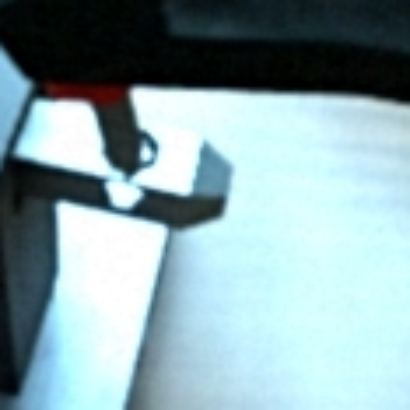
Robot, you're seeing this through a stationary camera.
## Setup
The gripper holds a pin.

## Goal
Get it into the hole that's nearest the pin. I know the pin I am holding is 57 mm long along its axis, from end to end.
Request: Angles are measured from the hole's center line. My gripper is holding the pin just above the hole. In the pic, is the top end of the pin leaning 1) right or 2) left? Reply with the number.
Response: 2
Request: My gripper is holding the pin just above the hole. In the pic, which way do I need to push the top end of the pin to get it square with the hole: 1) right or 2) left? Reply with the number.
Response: 1
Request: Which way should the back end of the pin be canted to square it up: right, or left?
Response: It should be canted right.
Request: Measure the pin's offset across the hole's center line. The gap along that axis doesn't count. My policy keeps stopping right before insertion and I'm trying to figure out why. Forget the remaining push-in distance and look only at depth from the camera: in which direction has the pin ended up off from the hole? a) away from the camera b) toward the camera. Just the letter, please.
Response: b
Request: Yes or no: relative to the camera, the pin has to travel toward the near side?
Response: No
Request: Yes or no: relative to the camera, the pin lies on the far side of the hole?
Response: No
